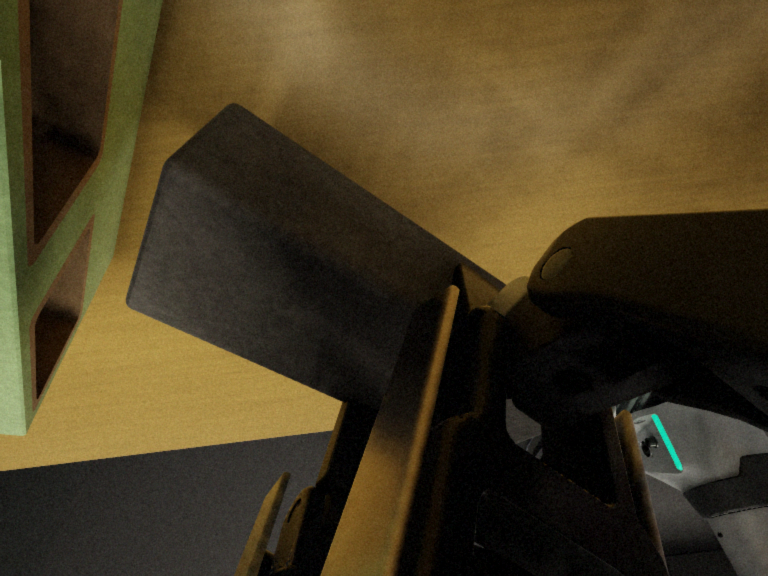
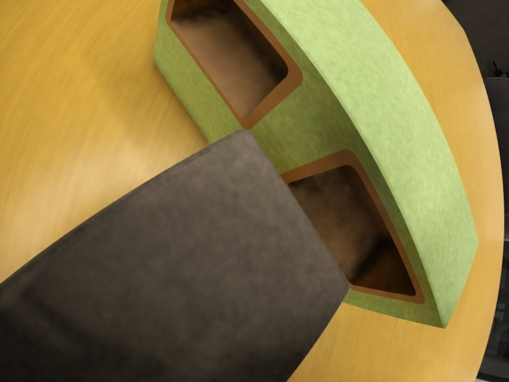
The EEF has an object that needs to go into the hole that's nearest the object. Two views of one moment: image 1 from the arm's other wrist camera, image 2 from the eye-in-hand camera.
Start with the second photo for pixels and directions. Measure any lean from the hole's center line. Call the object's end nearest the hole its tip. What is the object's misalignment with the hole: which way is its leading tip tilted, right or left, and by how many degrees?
Left, 5 degrees
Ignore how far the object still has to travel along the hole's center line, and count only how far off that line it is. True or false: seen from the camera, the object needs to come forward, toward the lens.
False
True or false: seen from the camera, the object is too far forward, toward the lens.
True
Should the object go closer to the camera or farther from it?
Farther
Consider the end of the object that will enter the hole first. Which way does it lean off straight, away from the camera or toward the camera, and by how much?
Away from the camera, 12°
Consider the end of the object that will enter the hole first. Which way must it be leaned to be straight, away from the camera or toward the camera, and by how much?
Toward the camera, 12°
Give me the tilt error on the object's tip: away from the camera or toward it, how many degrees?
Away from the camera, 12°
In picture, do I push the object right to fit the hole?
Yes
